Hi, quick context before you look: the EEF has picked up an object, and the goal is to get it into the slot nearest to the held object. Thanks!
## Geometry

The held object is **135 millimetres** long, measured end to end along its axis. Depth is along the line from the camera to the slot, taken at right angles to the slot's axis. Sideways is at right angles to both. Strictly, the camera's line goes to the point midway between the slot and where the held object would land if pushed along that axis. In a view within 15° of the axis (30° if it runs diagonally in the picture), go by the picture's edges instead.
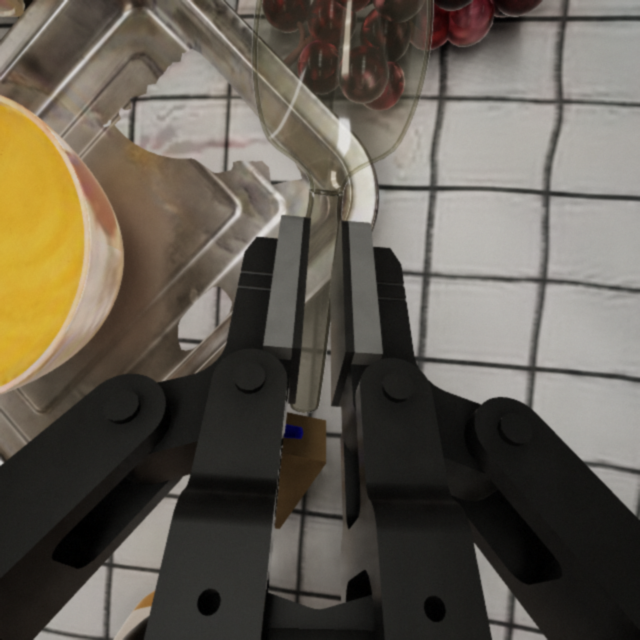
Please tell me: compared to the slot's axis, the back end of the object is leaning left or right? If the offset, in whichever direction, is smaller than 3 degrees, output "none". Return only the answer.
left
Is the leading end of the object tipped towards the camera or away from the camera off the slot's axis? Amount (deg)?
away, 7 degrees
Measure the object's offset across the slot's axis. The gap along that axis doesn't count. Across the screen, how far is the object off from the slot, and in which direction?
4 mm to the right
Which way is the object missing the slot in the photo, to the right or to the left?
It's missing it to the right.
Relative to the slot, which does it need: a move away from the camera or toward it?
toward
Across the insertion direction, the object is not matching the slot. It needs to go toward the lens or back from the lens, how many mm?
Toward the lens, 10 mm.
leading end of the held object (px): (303, 412)
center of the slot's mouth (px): (282, 430)
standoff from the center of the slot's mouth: 1 mm
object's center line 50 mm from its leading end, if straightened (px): (358, 313)
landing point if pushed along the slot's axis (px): (303, 413)
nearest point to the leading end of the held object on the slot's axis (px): (282, 428)
